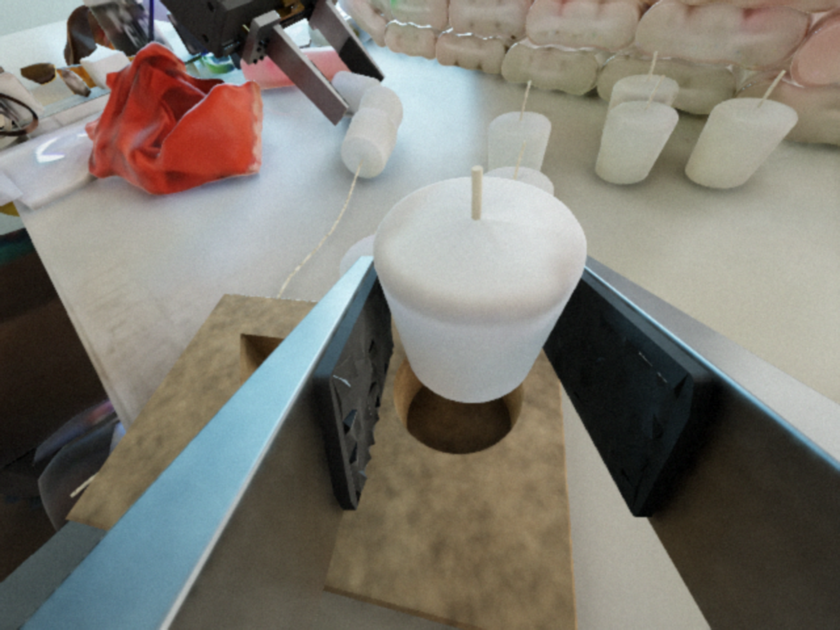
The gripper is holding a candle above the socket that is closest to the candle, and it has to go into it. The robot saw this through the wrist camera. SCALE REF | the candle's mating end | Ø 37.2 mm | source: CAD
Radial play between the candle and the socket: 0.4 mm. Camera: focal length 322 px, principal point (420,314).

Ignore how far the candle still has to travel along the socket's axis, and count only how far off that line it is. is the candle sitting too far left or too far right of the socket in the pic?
too far right
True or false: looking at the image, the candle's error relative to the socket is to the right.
True
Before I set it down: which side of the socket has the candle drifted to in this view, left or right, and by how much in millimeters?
Right, 3.4 millimeters
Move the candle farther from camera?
No
